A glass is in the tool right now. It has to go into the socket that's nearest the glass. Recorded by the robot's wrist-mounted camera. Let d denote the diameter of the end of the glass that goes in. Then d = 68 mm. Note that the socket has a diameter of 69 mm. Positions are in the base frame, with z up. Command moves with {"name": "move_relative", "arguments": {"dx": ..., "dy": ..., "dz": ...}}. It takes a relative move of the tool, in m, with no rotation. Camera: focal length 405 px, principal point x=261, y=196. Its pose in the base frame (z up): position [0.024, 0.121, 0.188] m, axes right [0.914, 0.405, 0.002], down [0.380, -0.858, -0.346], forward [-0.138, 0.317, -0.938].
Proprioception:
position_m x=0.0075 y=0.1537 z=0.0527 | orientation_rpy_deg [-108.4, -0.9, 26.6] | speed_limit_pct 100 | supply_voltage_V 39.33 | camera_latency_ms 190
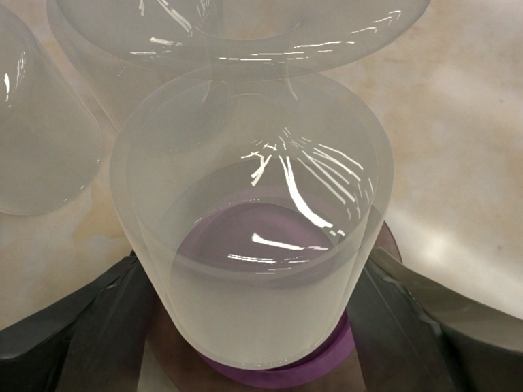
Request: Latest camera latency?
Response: 190 ms

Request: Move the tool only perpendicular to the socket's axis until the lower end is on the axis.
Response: {"name": "move_relative", "arguments": {"dx": 0.0060, "dy": 0.0025, "dz": 0.0000}}
